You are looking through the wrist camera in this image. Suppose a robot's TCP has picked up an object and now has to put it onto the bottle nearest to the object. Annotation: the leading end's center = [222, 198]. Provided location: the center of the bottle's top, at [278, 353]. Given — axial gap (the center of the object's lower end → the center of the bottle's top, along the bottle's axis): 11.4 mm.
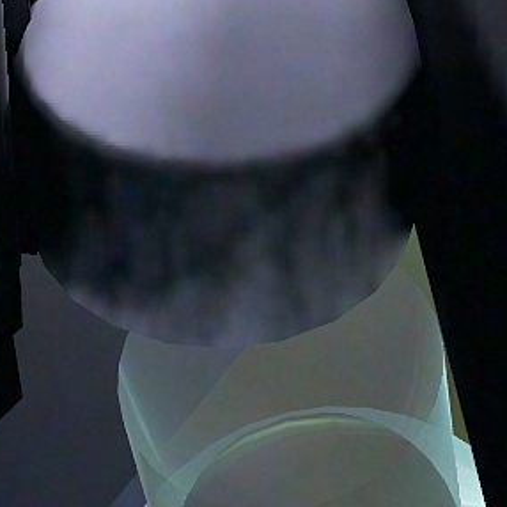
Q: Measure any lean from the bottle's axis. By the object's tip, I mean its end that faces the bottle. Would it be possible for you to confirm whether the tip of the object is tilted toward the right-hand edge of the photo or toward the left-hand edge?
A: It is tilted toward the left-hand edge.

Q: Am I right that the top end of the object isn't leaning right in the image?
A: No

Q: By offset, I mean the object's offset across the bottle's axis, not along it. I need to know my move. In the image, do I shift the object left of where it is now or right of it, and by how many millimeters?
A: Right of it, 1.6 mm

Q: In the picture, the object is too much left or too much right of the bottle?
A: Too much left

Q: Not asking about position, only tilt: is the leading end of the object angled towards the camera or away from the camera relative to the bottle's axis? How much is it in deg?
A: 2 degrees away

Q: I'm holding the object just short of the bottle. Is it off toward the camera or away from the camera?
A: It's off away from the camera.

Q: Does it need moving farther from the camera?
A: No.
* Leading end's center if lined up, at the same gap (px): [253, 228]
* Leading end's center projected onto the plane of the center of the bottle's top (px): [248, 321]
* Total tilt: 8 degrees
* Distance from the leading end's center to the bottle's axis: 3.6 mm
